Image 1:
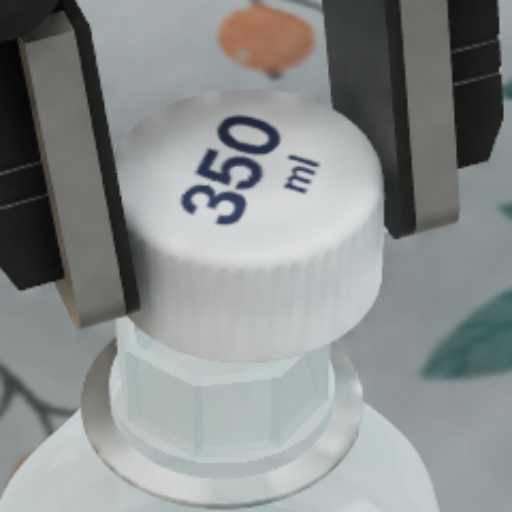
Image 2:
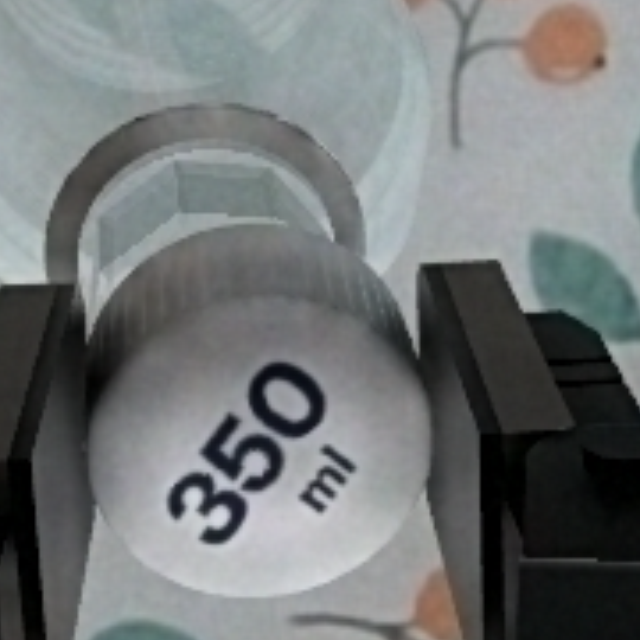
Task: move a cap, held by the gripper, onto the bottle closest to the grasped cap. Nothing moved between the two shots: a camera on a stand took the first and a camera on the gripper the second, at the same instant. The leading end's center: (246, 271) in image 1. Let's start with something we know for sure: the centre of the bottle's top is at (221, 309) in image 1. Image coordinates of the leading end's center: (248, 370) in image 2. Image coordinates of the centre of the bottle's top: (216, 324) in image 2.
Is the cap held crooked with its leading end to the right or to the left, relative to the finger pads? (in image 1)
Left
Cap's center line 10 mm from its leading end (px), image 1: (245, 201)
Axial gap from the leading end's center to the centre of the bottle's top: 6 mm
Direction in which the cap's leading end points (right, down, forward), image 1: [-0.01, 0.72, 0.69]
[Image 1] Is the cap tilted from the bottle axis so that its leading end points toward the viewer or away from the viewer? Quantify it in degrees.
Toward, 2 deg
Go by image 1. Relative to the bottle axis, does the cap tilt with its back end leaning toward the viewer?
No
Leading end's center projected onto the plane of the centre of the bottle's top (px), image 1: (246, 312)
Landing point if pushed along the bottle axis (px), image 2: (243, 334)
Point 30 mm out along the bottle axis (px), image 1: (219, 101)
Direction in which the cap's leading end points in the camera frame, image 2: [-0.11, -0.35, 0.93]
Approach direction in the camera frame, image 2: [-0.11, -0.38, 0.92]
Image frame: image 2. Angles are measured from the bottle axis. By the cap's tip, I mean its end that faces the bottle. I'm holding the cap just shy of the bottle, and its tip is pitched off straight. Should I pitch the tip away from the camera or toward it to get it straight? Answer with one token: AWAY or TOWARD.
TOWARD
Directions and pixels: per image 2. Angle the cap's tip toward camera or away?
toward
